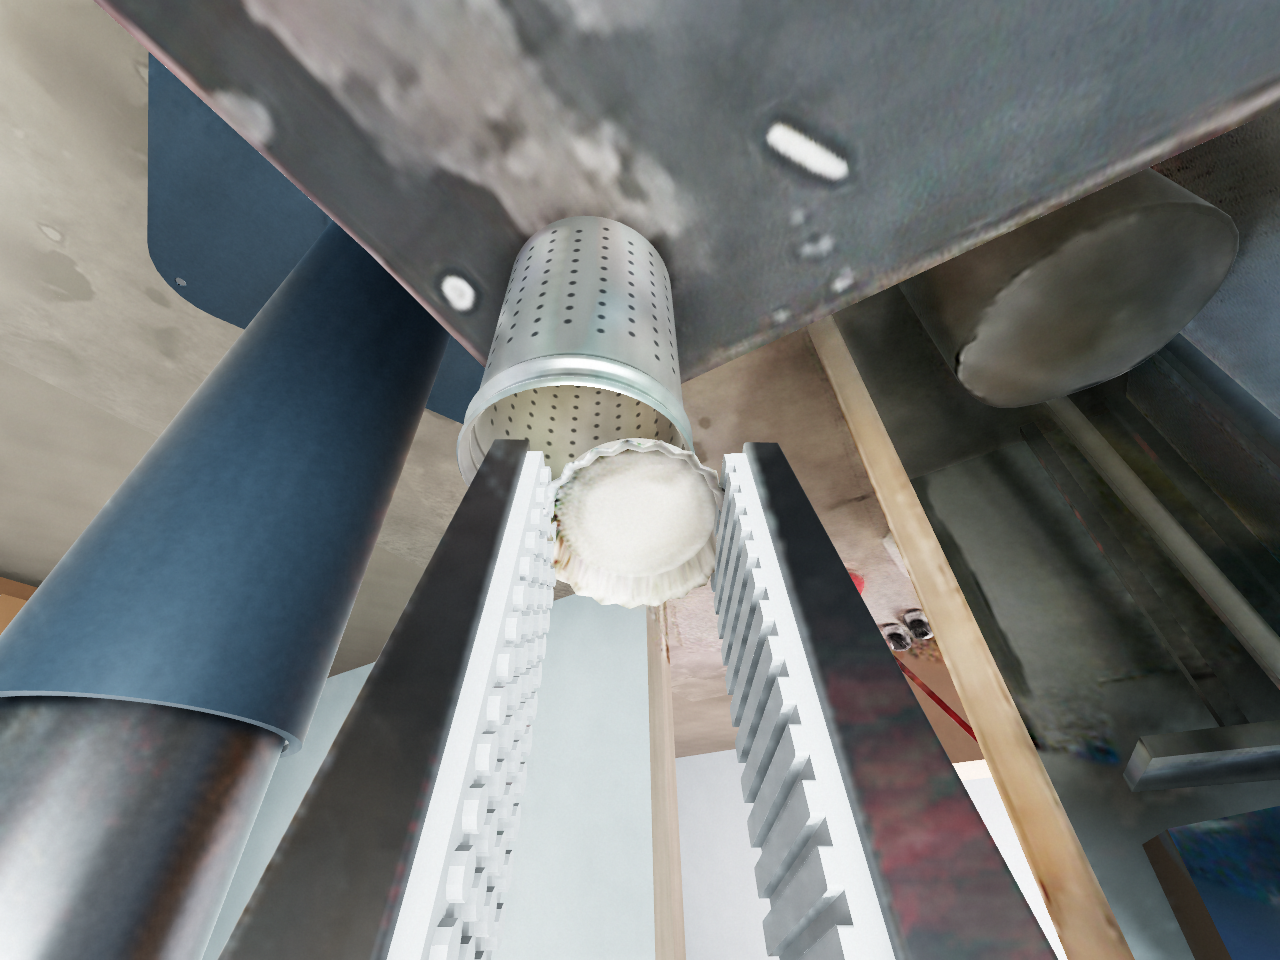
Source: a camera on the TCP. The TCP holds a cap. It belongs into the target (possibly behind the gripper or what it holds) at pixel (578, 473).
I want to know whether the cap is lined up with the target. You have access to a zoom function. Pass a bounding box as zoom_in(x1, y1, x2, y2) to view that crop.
zoom_in(310, 60, 960, 710)
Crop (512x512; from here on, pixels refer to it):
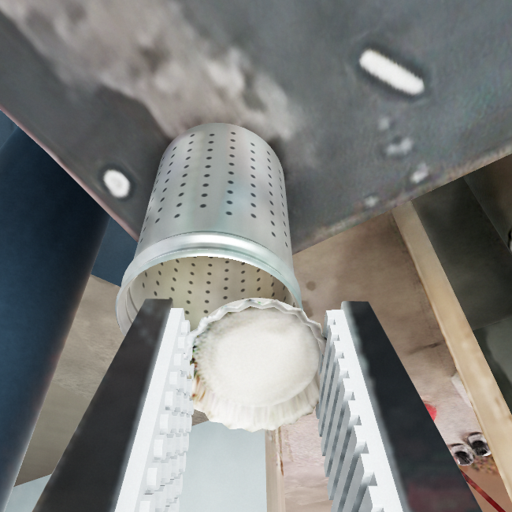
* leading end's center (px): [256, 354]
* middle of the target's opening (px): [211, 325]
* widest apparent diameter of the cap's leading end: 131 px
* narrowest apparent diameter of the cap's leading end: 109 px
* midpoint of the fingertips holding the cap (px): [256, 361]
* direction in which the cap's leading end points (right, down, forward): [-0.02, -0.52, 0.86]
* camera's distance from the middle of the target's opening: 8.3 cm
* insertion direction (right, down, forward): [-0.02, -0.77, 0.63]
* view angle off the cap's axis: 34.4°
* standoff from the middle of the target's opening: 7.4 mm
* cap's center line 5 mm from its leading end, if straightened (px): [256, 376]
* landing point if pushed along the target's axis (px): [255, 325]
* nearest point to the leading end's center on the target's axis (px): [209, 354]

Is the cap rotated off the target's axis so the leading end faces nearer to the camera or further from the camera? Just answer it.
further

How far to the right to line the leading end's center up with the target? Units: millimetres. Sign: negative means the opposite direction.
-9.1

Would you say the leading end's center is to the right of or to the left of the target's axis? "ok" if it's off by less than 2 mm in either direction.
right
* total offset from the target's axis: 9.1 mm
